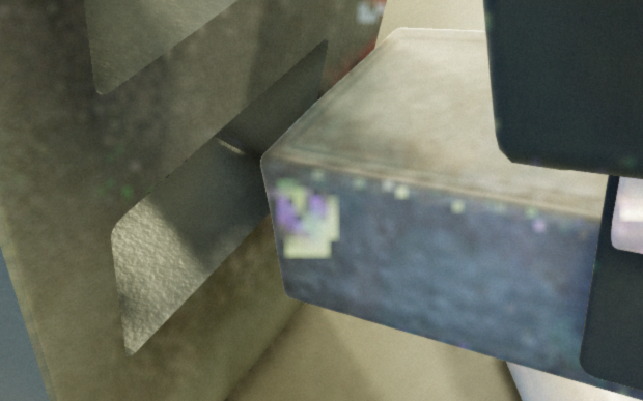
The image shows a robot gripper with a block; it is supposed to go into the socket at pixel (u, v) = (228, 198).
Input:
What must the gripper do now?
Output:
Swing the block's rear end 15.0 degrees down in the image and 14.0 degrees away from the camera, pivoting on its leading end. Roll it 2.1 degrees counterclockwise, as seen from its rear end. Move the block 14.6 mm down in the image and 25.9 mm toward the camera. Then slide it straight in.
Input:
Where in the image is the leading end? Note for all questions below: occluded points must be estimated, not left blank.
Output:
(338, 157)
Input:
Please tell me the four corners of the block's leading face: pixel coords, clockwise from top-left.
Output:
(249, 156), (392, 23), (400, 159), (280, 300)
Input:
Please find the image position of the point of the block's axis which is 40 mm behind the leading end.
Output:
(562, 194)
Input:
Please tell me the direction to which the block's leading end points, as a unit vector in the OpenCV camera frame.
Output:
[-0.82, -0.27, 0.51]
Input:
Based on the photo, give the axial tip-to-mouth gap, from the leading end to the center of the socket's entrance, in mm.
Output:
5.4 mm
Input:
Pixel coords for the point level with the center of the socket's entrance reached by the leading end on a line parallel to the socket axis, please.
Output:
(313, 144)
